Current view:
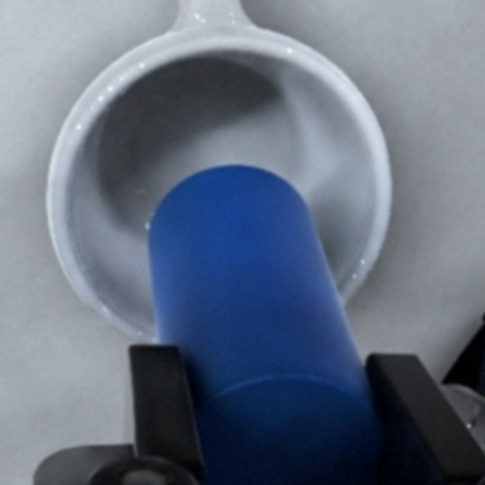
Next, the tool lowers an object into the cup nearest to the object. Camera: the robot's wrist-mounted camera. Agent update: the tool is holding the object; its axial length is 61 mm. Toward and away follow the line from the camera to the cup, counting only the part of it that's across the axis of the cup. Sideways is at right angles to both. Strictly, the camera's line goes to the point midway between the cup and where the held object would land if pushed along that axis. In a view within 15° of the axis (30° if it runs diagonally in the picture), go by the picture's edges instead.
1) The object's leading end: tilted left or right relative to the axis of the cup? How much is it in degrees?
right, 7°

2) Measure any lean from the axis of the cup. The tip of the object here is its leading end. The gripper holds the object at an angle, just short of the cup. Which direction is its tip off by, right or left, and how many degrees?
Right, 7 degrees

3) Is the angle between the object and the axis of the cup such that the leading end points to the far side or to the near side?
near side

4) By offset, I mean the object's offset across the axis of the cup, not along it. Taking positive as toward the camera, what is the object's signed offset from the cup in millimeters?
-3.6 mm

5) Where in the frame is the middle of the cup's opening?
[223, 207]

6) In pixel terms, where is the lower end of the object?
[230, 237]

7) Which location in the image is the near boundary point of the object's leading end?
[195, 172]

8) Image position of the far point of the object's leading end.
[263, 299]

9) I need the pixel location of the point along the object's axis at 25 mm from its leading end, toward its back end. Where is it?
[247, 315]

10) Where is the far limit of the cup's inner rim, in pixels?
[287, 335]

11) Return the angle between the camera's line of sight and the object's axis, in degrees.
30°

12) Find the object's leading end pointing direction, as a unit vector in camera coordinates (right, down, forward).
[-0.01, -0.49, 0.87]

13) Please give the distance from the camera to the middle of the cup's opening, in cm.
21.9 cm

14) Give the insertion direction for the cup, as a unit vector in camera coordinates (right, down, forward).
[-0.04, -0.30, 0.95]

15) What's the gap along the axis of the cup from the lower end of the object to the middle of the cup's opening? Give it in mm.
5.9 mm

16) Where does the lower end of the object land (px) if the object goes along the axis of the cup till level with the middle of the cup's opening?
[225, 227]

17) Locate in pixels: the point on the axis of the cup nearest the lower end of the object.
[228, 217]
